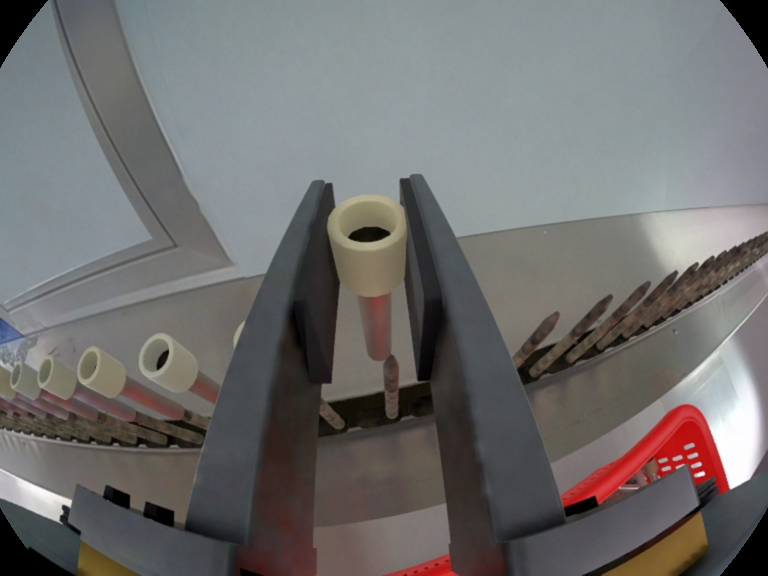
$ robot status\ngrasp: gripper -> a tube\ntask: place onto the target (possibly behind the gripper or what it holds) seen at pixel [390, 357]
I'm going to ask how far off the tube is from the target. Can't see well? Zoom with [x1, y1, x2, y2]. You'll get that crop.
[330, 290, 430, 390]
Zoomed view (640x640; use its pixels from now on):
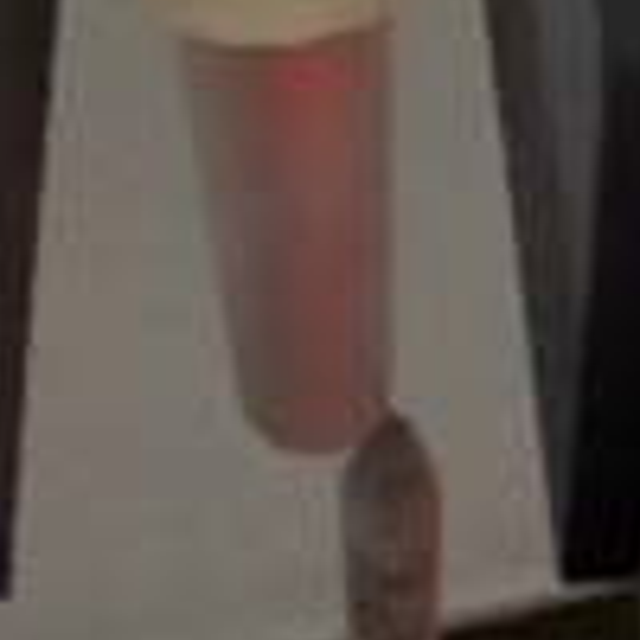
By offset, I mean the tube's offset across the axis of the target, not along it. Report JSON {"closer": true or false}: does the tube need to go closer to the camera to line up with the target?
{"closer": true}
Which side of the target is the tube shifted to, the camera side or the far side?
The far side, 2.9 mm.
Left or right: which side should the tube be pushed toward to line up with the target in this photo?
right
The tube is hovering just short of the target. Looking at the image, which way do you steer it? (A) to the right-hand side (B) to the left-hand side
A
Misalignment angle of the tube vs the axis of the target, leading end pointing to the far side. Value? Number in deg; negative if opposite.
1
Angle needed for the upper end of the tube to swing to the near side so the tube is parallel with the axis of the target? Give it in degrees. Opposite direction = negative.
-1
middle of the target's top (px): [389, 434]
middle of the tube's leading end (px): [315, 383]
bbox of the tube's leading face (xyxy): [237, 313, 393, 455]
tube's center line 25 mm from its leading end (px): [302, 239]
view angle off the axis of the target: 22 degrees
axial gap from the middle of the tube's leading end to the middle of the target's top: 4.4 mm
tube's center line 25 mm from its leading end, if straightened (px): [299, 235]
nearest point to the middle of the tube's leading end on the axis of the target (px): [388, 413]
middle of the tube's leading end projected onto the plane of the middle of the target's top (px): [317, 405]
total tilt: 1 degree
